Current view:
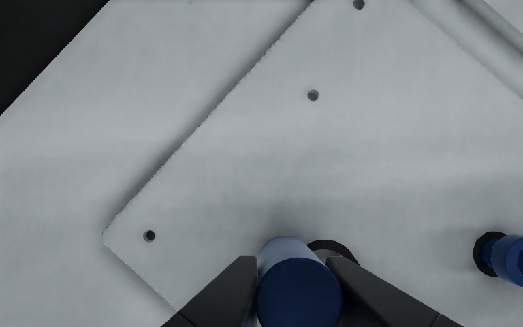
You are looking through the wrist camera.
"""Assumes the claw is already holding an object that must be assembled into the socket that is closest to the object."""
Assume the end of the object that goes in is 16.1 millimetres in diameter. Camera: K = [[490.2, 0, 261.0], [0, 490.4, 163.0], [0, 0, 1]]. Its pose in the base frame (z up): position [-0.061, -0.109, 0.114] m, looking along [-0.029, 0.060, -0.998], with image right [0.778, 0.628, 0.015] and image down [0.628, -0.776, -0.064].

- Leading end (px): (284, 264)
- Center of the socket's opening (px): (323, 280)
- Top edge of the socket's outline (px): (323, 249)
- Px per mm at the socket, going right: 3.6
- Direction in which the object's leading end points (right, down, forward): [0.00, 0.07, 1.00]
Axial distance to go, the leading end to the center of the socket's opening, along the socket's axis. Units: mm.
Can't tell exactly from nearly end-on: roughly 0 to 13 mm. A side view would settle it.
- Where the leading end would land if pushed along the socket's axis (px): (284, 263)
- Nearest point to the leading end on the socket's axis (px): (323, 280)
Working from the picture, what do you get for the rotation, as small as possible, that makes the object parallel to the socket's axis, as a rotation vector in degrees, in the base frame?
[0, 1, 0]
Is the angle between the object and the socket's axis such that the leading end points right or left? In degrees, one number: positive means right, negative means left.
+1
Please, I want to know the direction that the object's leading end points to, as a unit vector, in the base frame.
[0.01, 0.00, -1.00]
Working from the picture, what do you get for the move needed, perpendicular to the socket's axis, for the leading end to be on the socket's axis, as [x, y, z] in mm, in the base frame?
[11.3, 3.3, 0.0]
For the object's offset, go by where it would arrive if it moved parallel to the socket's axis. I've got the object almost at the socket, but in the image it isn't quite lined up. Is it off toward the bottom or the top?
top
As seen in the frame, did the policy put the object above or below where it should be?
Above
